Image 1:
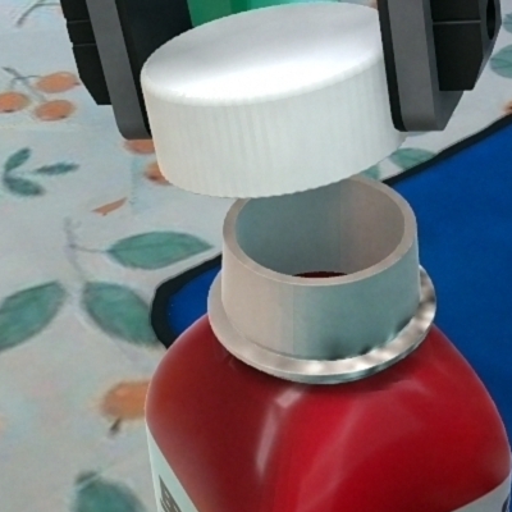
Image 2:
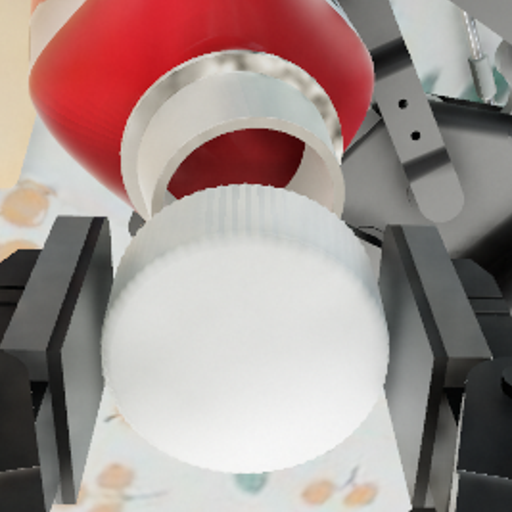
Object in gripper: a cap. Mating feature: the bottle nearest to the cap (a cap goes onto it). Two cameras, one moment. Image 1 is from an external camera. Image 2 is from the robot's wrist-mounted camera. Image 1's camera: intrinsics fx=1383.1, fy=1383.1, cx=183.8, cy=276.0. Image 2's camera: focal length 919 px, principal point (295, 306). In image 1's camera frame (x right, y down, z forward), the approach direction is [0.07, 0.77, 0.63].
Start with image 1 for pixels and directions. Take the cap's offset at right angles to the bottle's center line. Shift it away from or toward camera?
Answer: Away
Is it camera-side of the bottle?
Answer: Yes.
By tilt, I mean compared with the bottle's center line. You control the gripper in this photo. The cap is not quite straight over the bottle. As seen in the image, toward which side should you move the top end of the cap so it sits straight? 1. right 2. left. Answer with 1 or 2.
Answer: 1
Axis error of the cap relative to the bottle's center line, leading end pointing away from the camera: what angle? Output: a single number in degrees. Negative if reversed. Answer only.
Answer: -11
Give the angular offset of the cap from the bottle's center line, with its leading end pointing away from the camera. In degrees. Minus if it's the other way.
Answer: -11
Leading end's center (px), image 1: (283, 141)
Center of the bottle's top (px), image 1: (318, 223)
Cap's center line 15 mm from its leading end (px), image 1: (267, 53)
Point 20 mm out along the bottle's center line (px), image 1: (317, 125)
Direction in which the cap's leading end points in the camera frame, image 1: [0.20, 0.87, 0.46]
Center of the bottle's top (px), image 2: (250, 207)
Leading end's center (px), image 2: (246, 305)
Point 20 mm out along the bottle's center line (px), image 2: (274, 278)
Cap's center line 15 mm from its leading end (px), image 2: (245, 359)
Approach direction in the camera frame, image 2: [-0.22, -0.61, 0.76]
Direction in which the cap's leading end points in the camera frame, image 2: [-0.04, -0.51, 0.86]
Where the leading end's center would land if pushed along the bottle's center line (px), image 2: (225, 235)
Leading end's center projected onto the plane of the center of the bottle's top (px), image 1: (287, 238)
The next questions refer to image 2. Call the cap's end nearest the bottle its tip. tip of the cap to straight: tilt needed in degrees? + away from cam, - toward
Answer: -10°
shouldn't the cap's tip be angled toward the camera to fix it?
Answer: yes
